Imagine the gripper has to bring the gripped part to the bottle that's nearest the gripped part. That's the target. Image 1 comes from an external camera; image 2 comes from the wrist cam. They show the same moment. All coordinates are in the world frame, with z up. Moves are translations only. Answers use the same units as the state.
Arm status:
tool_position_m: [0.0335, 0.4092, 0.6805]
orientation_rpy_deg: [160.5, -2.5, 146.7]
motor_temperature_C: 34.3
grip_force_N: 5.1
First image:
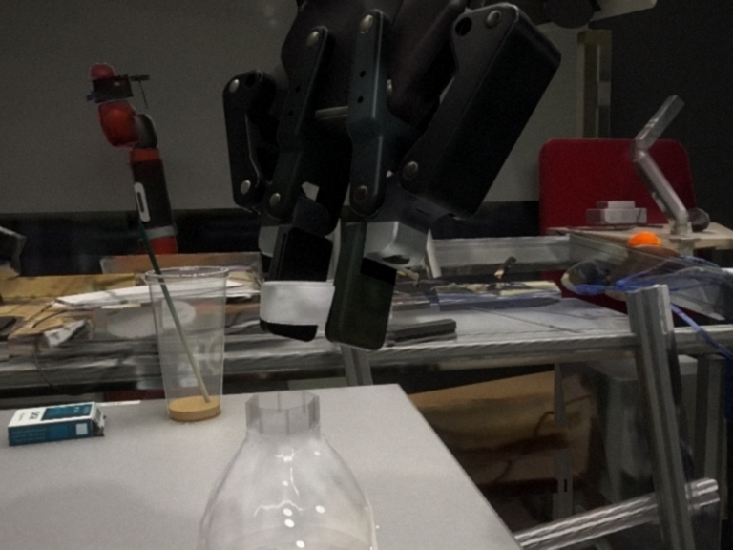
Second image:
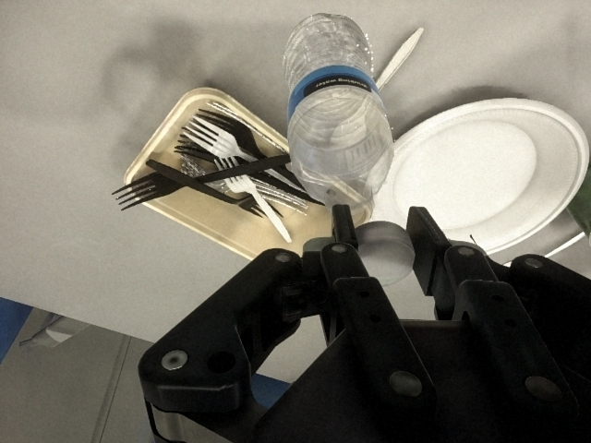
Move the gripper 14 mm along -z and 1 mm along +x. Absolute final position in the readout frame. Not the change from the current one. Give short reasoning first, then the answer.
Now at [0.0335, 0.4092, 0.6805]
Move by [0.0010, 0.0000, -0.0140]
x: 0.0335 + 0.0010 = 0.0345
y: 0.4092 + 0.0000 = 0.4092
z: 0.6805 - 0.0140 = 0.6665
Answer: [0.0345, 0.4092, 0.6665]
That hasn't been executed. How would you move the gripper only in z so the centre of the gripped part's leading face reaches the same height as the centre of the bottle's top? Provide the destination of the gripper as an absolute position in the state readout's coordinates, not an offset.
[0.0335, 0.4092, 0.6537]
